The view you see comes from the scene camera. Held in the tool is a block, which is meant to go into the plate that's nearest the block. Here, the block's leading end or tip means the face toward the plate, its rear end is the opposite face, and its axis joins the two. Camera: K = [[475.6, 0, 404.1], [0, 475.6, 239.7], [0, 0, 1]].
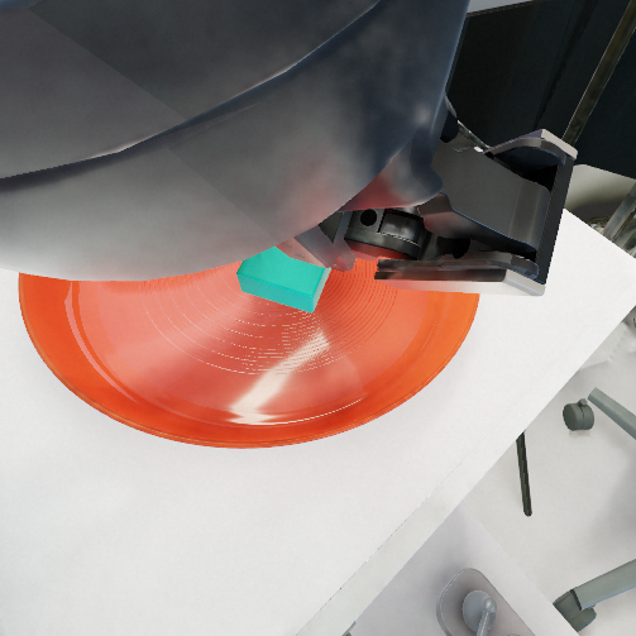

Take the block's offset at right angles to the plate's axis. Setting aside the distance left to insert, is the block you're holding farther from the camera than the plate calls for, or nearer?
Nearer
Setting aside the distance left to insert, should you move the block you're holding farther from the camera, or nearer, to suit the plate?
Farther
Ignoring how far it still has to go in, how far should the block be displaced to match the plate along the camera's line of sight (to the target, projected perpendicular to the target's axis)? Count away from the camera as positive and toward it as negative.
+13 mm
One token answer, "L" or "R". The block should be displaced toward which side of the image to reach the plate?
L
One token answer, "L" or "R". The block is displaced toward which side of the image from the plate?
R
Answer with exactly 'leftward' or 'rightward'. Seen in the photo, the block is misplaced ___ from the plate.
rightward
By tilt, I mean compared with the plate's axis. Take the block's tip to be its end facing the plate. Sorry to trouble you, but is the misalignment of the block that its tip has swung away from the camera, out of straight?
Yes
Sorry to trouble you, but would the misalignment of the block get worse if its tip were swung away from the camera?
Yes
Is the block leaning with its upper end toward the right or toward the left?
Its upper end is leaning toward the left.
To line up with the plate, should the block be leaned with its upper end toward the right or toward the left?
Its upper end should be leaned toward the right.
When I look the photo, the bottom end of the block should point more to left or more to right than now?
left
